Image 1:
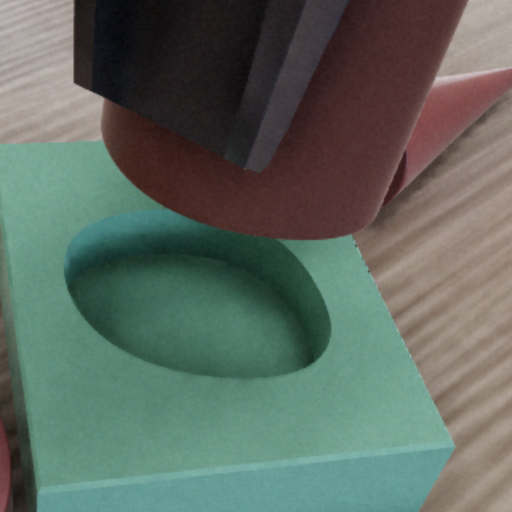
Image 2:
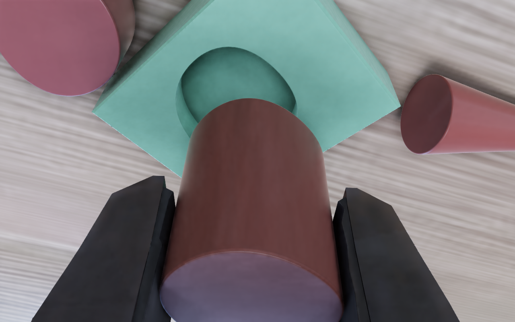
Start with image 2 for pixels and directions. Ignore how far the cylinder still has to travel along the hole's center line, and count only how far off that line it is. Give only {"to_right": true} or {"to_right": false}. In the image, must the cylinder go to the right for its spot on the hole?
{"to_right": false}
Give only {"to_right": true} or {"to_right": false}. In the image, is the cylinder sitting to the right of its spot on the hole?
{"to_right": true}
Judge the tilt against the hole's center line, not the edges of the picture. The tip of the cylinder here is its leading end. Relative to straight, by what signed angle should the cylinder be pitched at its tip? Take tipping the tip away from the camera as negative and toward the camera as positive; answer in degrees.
-3.6°
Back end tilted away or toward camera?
away
